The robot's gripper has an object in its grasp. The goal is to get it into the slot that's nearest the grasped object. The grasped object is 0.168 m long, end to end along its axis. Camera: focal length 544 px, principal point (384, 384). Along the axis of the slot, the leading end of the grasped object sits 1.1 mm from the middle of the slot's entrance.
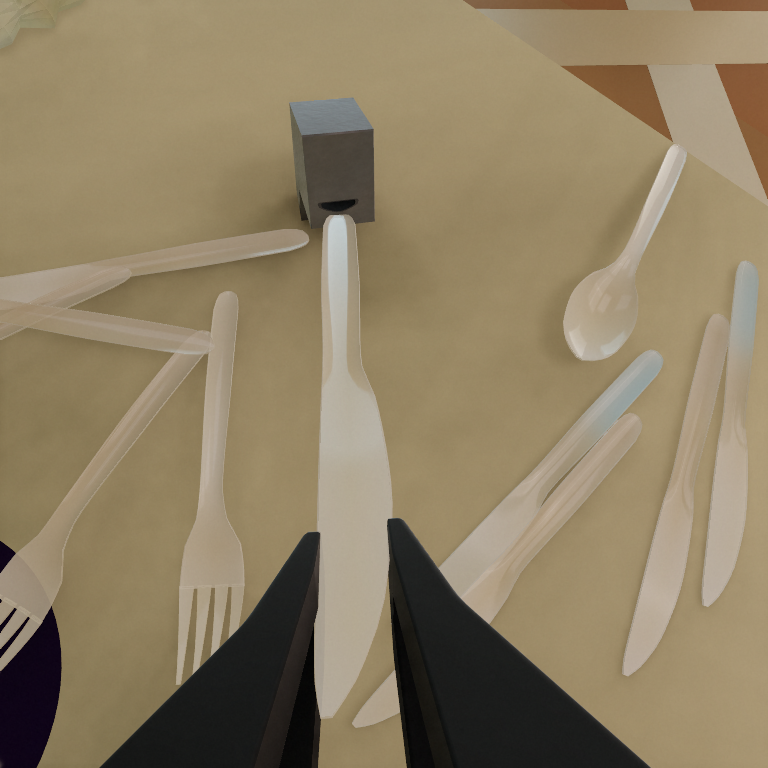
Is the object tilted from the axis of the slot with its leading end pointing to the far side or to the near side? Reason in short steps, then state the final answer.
Leading end at (339, 215)
50 mm back along its center line: (342, 290)
If it were straight, that would be at (368, 288)
The difference has a component of 6.7 px to the near side
At about 2.64 px/mm, that's 6.7 / 2.64 = 2.5 mm
Its tail end leans asin(2.5 / 50) = 3° that way, so its leading end points to the far side
Final answer: far side

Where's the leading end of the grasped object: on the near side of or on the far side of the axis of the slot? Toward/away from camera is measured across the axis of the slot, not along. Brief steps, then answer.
Leading end at (339, 215), slot at (338, 206)
Gap along the axis ≈ 1.1 mm
Pushed straight in, it lands at (338, 213)
Its miss has a component of 7.1 px to the far side
Scale that way ≈ 2.46 px/mm
Offset = 7.1 / 2.46 = 2.9 mm
Final answer: far side

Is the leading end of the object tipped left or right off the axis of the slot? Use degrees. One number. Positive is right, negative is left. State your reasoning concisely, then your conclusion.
Leading end at (339, 215)
50 mm back along its center line: (342, 290)
If it were straight, that would be at (368, 288)
The difference has a component of 24.8 px left
At about 3.18 px/mm, that's 24.8 / 3.18 = 7.8 mm
Its tail end leans asin(7.8 / 50) = 9° that way, so its leading end points right
Final answer: 9
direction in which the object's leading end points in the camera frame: [-0.08, -0.69, 0.72]
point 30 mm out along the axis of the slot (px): (354, 245)
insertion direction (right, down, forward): [-0.24, -0.67, 0.70]
